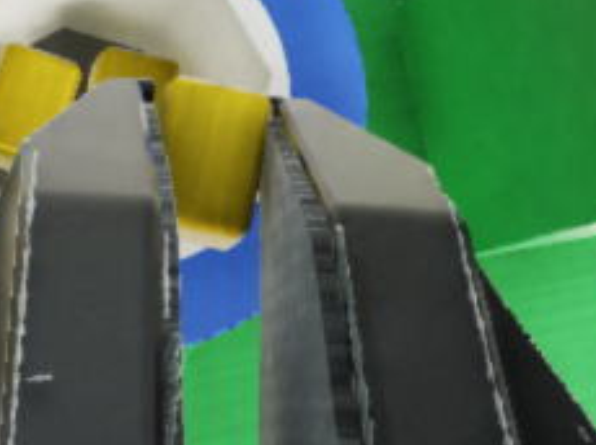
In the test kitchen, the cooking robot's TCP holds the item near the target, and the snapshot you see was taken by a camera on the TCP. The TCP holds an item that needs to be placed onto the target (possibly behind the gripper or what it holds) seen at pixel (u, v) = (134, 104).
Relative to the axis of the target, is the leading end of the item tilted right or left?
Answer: Right

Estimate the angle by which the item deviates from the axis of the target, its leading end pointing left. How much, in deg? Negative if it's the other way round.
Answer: -8

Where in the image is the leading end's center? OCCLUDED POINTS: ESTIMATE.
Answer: [198, 173]

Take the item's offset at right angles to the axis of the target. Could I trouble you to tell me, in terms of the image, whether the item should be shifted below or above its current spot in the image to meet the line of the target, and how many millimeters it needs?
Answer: Above, 10.9 mm

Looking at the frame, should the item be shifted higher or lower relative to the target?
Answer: Higher

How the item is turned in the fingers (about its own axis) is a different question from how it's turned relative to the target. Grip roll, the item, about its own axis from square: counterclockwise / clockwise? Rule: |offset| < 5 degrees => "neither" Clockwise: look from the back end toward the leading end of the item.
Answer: Clockwise

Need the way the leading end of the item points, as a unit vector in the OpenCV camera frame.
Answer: [-0.02, 0.23, 0.97]

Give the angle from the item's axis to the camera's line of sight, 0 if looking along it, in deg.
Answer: 11

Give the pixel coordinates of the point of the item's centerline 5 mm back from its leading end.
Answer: [204, 161]

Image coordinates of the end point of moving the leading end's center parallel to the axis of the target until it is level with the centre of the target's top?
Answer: [137, 218]

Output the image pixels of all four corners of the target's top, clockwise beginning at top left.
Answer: [103, 40], [185, 57], [166, 169], [83, 152]

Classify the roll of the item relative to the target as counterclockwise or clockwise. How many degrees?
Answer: 2 degrees clockwise
